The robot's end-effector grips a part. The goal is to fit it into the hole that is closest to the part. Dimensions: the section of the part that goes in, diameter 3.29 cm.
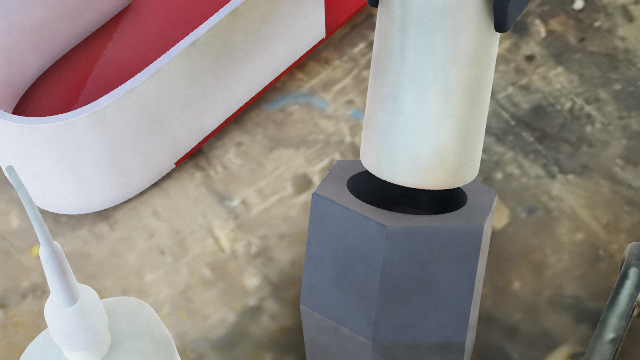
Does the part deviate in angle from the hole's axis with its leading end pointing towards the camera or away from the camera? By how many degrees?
away, 1°
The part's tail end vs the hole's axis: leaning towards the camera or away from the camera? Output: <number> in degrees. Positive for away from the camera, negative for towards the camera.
-1
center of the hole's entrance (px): [407, 190]
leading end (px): [418, 168]
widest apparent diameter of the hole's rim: 122 px
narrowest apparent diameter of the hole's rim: 44 px
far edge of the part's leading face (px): [421, 147]
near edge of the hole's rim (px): [403, 213]
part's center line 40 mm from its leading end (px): [437, 29]
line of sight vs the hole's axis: 69°
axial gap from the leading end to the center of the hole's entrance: 7.2 mm
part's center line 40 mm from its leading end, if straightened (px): [437, 28]
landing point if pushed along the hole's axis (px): [414, 192]
